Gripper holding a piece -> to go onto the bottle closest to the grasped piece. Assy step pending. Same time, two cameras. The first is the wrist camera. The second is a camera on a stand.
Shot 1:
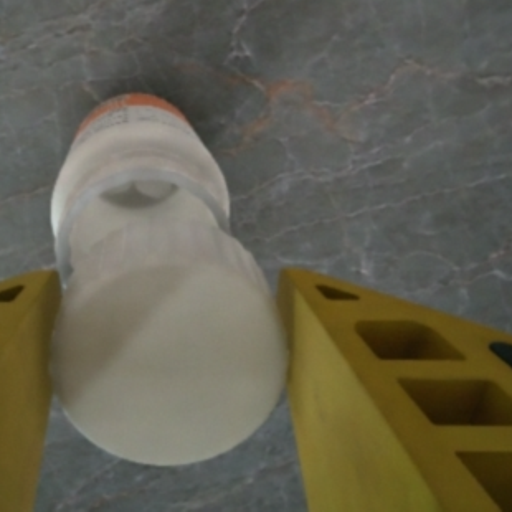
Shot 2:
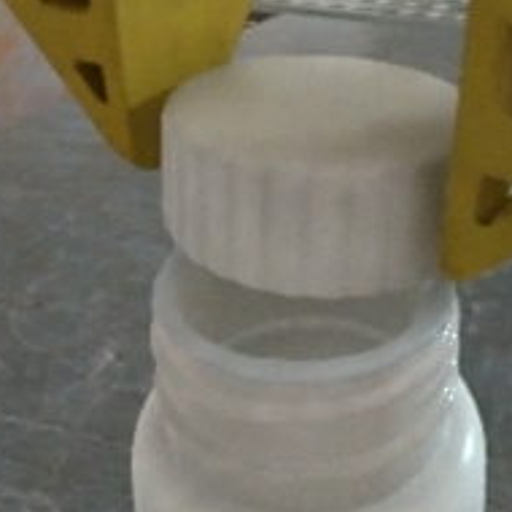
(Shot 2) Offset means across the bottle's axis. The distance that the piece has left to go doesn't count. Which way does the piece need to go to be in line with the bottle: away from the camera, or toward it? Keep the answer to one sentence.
It needs to go toward the camera.
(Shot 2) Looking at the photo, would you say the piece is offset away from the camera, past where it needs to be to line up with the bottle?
Yes
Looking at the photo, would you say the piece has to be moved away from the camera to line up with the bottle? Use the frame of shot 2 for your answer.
No
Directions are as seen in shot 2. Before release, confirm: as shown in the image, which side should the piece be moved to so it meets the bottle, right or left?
Left
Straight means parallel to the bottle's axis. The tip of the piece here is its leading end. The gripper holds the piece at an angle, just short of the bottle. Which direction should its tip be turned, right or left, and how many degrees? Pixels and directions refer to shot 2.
Right, 3 degrees
